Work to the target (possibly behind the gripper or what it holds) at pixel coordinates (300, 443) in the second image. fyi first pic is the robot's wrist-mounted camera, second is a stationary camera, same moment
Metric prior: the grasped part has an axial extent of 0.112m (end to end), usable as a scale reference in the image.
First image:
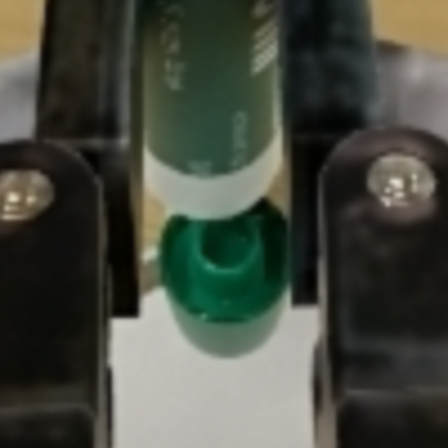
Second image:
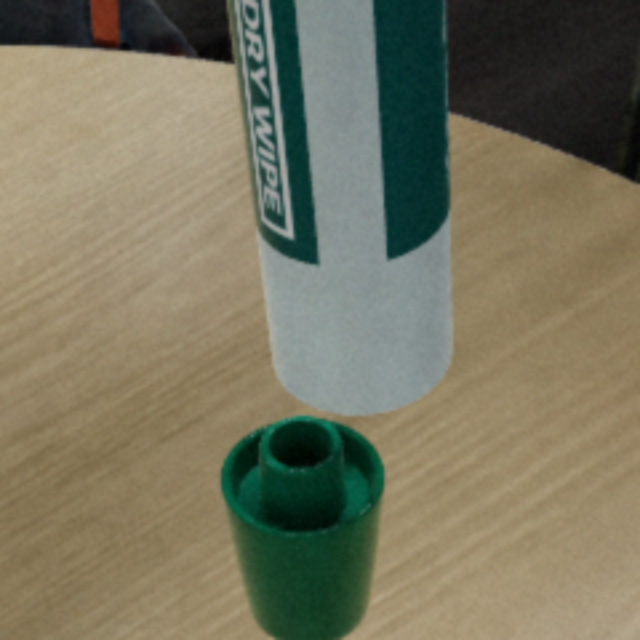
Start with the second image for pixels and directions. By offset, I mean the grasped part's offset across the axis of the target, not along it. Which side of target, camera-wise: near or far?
Near.
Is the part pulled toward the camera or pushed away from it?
pulled
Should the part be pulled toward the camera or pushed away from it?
pushed
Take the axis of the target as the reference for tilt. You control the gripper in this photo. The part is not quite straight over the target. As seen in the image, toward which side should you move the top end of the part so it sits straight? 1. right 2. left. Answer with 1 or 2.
1
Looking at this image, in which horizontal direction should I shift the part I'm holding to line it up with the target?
To the left.
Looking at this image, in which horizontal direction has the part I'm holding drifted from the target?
To the right.
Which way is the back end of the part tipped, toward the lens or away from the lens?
Away from the lens
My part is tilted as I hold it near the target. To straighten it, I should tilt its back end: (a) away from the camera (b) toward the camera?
b
